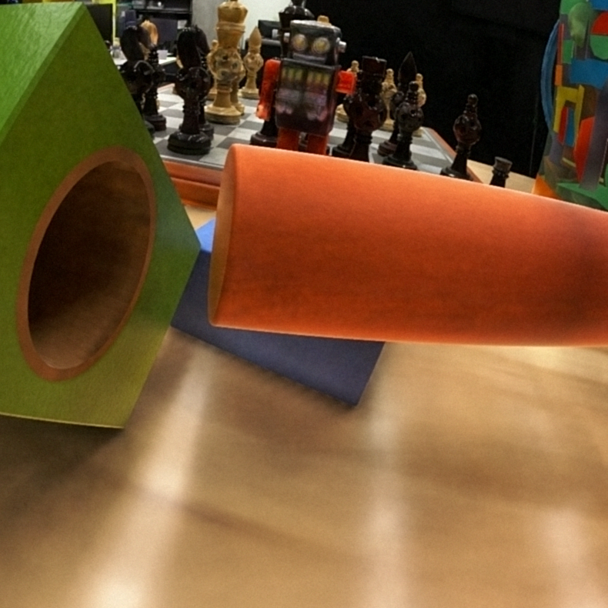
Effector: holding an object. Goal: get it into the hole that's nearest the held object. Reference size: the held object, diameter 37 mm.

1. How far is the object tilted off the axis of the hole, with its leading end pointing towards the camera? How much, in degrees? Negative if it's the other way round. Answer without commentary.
20

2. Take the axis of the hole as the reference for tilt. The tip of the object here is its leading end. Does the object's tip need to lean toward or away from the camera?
It needs to lean away from the camera.

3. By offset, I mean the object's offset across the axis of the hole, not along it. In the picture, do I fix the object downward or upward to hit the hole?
Fix it downward in the picture.

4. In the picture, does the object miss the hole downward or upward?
It misses upward in the picture.
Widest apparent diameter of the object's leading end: 183 px
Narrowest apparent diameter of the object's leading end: 18 px
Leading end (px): x=220, y=234

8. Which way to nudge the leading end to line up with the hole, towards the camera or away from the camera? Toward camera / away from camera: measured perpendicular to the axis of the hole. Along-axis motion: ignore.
Towards

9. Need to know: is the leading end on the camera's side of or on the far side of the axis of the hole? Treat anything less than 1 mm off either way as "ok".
Far side
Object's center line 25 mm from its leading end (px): x=336, y=248
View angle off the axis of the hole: 62 deg
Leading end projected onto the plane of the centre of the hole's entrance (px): x=148, y=214
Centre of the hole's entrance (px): x=99, y=268
